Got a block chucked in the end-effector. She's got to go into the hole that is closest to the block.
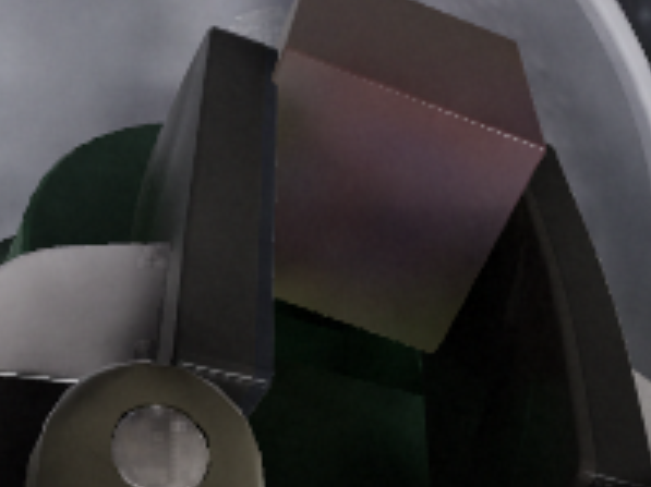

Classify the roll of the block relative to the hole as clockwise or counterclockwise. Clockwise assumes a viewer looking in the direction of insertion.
clockwise

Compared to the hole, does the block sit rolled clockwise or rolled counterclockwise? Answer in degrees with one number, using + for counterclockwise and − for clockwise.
-10

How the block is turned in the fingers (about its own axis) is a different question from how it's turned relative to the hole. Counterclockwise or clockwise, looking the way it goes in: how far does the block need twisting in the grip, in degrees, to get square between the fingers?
counterclockwise, 10 degrees

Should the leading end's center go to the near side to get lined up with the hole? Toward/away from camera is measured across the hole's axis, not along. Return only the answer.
no

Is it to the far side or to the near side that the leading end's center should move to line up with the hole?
far side
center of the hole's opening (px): (306, 284)
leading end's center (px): (325, 239)
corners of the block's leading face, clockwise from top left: (235, 143), (429, 216), (435, 356), (192, 269)
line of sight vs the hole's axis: 56°
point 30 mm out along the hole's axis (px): (423, 65)
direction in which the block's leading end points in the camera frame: [-0.38, 0.86, 0.34]
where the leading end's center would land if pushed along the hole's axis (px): (296, 293)
